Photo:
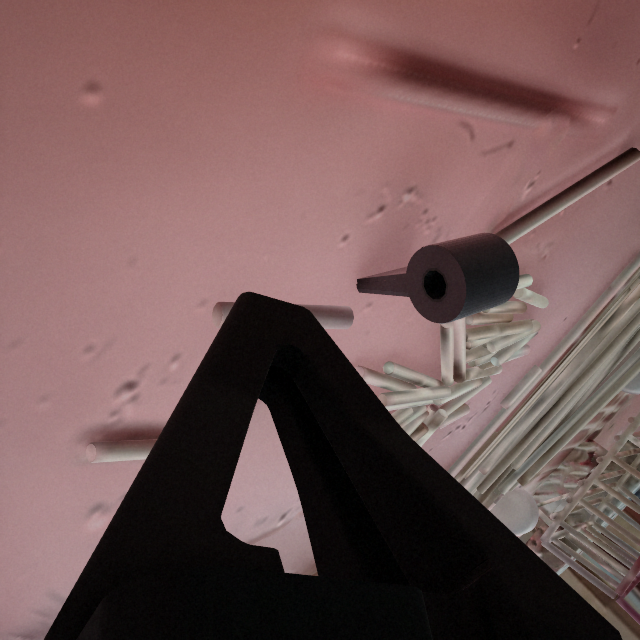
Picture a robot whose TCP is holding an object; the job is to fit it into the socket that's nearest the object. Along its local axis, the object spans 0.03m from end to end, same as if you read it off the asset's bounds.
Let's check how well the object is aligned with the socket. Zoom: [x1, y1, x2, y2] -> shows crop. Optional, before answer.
[210, 120, 530, 440]
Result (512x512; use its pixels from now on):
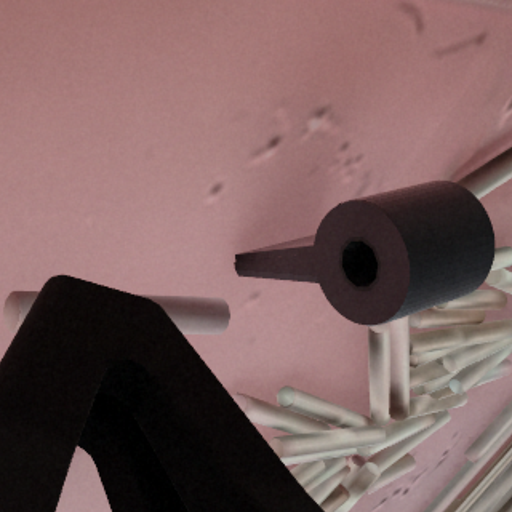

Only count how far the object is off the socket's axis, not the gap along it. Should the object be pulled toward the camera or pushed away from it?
pushed

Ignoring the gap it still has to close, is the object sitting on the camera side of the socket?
Yes

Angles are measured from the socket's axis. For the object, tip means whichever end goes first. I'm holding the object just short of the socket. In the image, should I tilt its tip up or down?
Up

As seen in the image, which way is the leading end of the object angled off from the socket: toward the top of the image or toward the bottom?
bottom

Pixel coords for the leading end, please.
(220, 316)

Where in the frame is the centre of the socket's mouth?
(359, 264)

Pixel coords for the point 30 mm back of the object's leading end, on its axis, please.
(14, 311)

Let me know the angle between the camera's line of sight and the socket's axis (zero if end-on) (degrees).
43.1 deg

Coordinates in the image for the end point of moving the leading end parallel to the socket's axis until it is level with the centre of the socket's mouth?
(397, 263)
